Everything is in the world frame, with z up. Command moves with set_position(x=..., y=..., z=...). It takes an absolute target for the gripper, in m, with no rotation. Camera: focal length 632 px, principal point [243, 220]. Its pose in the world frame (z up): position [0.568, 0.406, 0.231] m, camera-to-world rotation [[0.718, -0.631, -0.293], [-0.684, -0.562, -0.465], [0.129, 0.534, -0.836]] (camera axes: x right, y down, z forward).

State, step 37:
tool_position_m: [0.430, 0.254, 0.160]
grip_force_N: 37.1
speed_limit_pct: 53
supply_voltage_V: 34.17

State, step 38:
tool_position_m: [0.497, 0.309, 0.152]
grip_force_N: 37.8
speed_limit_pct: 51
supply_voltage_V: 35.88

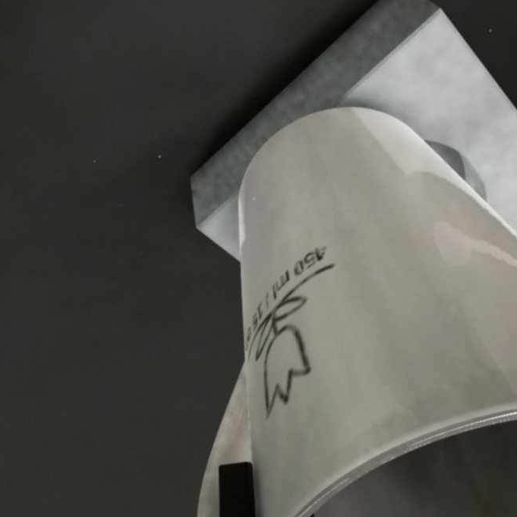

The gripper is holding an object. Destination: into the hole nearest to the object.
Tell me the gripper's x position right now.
0.497
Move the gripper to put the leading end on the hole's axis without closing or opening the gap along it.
set_position(x=0.502, y=0.277, z=0.152)
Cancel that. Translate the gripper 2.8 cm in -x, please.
set_position(x=0.469, y=0.309, z=0.152)
